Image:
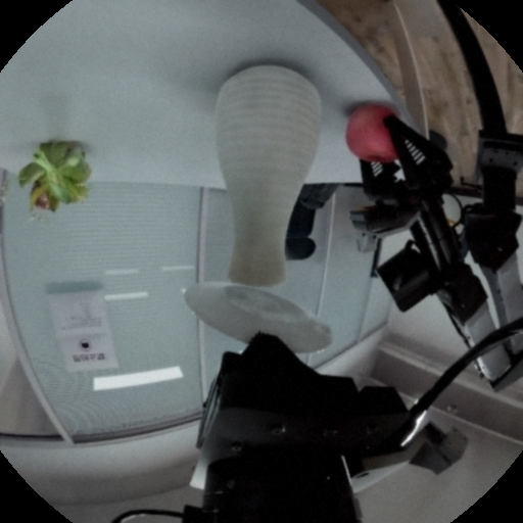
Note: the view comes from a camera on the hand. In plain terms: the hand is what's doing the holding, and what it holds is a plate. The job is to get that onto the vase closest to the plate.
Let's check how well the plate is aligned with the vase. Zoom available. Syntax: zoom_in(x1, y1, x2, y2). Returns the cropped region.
zoom_in(170, 210, 320, 360)
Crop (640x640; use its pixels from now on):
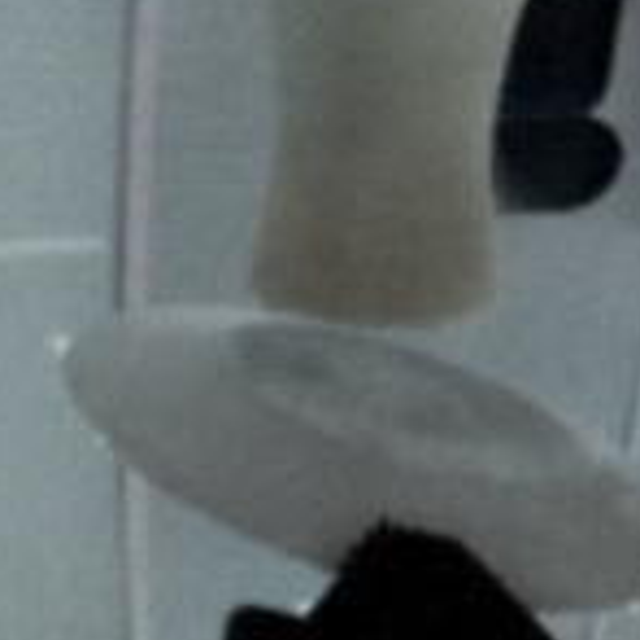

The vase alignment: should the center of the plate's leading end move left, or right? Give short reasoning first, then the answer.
Leading end at (403, 392), vase at (371, 288)
Gap along the axis ≈ 24.6 mm
Pushed straight on, it lands at (411, 291)
Its miss has a component of 39.6 px right
Scale that way ≈ 4.38 px/mm
Offset = 39.6 / 4.38 = 9.0 mm
Answer: left

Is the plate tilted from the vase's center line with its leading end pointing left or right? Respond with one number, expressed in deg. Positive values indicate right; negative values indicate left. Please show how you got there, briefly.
Leading end at (403, 392)
10 mm back along its center line: (390, 430)
If it were straight, that would be at (400, 430)
The difference has a component of 9.7 px left
At about 4.2 px/mm, that's 9.7 / 4.2 = 2.3 mm
Its back end leans asin(2.3 / 10) = 13° that way, so its leading end points right
Answer: 13

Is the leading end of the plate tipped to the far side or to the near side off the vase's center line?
far side
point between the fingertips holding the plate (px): (415, 547)
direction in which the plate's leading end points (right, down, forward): [0.30, -0.95, -0.11]
